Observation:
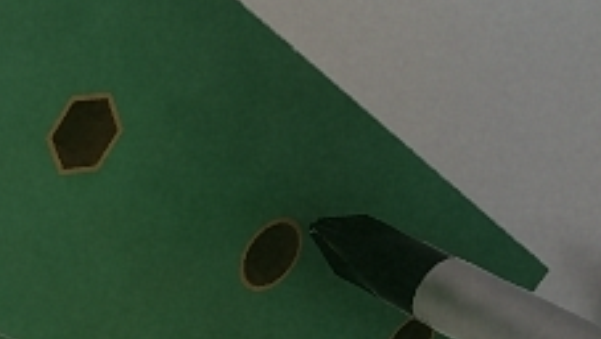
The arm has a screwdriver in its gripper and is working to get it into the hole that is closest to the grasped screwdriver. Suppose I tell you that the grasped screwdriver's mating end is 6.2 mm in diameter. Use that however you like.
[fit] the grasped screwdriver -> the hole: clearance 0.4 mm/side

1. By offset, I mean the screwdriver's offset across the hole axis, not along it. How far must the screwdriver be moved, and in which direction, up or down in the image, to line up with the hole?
4.3 mm down
